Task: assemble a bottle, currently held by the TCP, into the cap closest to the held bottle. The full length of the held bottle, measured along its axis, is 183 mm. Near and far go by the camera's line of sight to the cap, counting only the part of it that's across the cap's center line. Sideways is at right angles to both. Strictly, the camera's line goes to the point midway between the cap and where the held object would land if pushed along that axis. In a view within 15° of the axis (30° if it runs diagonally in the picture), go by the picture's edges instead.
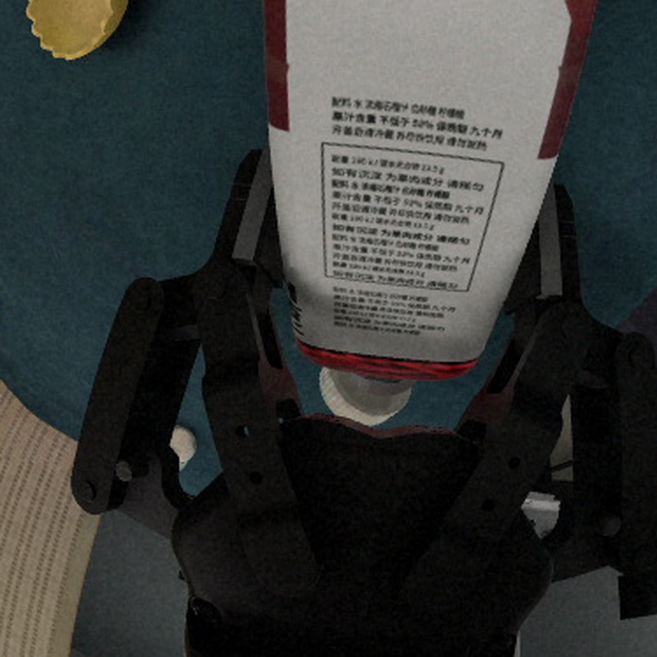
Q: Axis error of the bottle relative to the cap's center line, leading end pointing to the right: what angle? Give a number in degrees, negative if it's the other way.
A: 19
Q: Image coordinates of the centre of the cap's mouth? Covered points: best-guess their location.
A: (372, 374)
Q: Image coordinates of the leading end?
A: (383, 362)
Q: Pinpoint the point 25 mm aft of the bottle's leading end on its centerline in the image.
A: (388, 326)
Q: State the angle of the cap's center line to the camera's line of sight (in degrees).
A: 38
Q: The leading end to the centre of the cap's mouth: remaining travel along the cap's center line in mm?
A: 10.5 mm
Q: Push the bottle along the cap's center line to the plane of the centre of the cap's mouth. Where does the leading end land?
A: (372, 372)
